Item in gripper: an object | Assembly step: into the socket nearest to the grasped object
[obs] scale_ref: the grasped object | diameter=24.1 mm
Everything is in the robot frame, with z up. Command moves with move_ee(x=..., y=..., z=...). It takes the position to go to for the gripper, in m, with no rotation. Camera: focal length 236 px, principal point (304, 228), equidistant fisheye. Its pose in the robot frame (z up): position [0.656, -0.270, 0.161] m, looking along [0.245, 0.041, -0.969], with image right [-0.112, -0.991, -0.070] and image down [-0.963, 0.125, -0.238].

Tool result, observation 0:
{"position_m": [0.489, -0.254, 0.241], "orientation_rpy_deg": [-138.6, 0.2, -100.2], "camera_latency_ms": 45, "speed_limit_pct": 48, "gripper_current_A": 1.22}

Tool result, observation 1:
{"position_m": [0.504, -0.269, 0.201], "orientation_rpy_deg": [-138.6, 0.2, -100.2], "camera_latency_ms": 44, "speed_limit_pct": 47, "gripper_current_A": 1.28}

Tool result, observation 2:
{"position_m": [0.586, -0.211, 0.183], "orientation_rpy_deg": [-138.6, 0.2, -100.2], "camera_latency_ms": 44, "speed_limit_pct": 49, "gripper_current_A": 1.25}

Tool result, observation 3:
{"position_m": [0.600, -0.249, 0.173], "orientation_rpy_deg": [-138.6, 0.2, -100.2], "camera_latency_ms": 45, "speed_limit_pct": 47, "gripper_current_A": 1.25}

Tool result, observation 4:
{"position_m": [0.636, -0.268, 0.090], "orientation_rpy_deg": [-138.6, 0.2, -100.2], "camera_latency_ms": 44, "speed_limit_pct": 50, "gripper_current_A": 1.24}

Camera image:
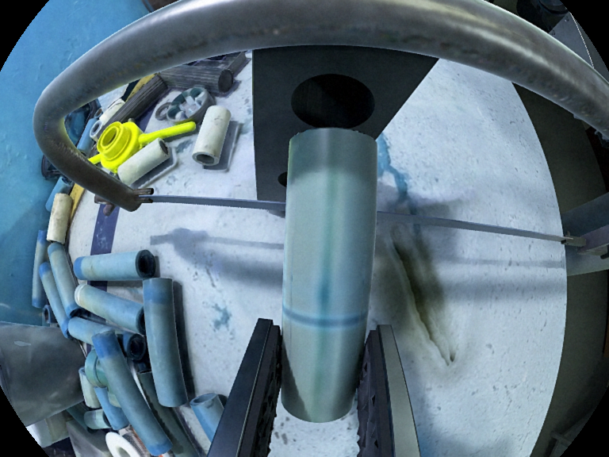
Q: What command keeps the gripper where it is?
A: move_ee(x=0.636, y=-0.268, z=0.090)

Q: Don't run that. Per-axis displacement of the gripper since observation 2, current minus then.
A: [0.050, -0.057, -0.093]
